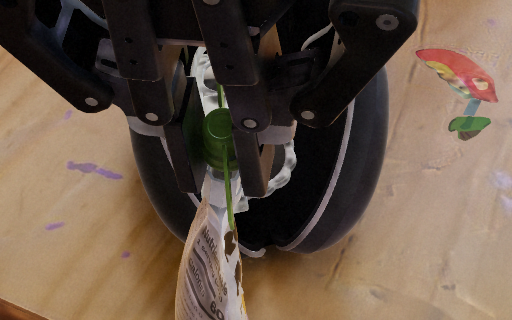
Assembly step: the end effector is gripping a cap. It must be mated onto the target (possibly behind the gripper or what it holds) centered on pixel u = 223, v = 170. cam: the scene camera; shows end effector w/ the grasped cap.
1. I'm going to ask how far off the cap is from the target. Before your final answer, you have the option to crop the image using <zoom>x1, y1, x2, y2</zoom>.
<zoom>170, 90, 310, 230</zoom>
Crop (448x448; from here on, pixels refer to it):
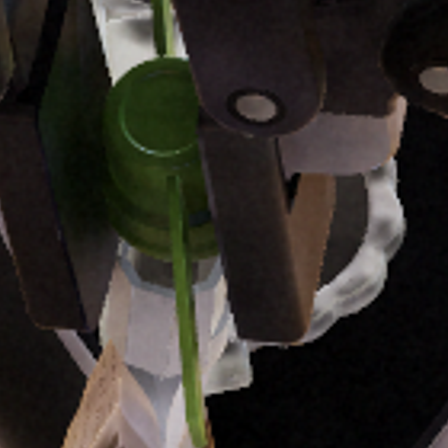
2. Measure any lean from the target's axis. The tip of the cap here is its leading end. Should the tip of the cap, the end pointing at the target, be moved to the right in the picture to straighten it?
No
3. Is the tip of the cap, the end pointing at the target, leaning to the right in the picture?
Yes
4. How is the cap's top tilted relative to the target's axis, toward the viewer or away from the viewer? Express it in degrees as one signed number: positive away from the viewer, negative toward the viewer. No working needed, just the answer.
-24.7
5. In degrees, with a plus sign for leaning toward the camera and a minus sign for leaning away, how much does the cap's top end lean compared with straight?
+24.7°
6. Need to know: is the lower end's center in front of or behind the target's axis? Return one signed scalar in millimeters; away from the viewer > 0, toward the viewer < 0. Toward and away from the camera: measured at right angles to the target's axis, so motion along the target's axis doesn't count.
0
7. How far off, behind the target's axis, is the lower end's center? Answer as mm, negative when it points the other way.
0
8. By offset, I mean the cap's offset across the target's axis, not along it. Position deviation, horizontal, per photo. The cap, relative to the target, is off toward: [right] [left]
Right
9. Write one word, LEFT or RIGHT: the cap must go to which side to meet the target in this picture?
LEFT
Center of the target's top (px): (171, 256)
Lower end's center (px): (186, 183)
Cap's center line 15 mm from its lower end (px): (172, 131)
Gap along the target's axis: 11 mm
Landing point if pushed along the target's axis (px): (178, 254)
